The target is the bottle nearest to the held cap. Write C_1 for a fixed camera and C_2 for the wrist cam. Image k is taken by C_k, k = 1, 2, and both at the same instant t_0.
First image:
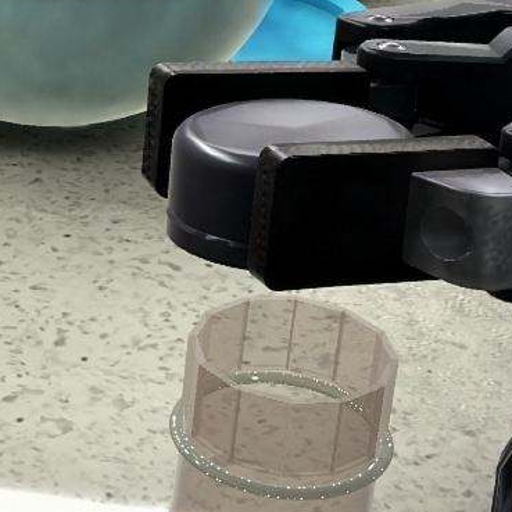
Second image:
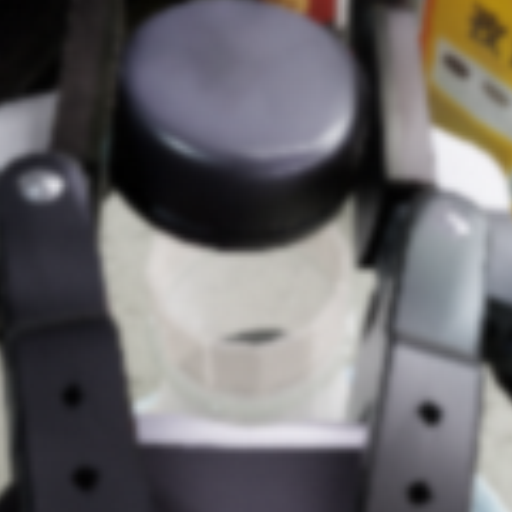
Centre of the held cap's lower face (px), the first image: x=291, y=232
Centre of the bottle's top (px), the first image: x=293, y=347
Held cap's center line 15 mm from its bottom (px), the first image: x=294, y=144
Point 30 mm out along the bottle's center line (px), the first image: x=314, y=190
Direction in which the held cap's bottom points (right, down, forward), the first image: [-0.02, 0.95, 0.31]
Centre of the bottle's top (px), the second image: x=249, y=262
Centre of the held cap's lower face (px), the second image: x=231, y=152
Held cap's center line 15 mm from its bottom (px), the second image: x=244, y=85
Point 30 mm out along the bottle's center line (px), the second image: x=245, y=146
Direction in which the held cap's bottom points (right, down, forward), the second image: [-0.18, 0.73, 0.65]
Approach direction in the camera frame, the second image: [-0.02, 0.73, 0.68]
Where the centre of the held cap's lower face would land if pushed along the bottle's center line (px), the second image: x=235, y=242
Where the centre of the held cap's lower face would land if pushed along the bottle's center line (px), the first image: x=275, y=357

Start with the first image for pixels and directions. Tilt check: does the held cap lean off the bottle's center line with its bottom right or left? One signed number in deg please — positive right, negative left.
4.9

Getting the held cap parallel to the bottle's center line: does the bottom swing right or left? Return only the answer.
Left

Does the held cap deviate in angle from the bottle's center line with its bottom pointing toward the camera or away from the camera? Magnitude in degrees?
Toward, 7.9°

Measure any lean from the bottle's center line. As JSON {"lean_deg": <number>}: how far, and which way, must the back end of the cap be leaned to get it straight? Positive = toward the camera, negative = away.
{"lean_deg": 7.9}

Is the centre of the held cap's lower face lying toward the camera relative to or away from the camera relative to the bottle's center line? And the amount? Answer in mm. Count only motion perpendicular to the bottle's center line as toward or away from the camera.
Toward, 4.1 mm

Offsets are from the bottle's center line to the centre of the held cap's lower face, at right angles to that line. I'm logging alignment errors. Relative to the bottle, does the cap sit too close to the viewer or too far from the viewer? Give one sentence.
It sits too close to the viewer.

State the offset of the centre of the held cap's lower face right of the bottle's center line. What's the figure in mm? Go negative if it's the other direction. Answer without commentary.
-2.8

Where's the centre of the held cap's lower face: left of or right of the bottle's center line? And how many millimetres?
Left, 2.8 mm
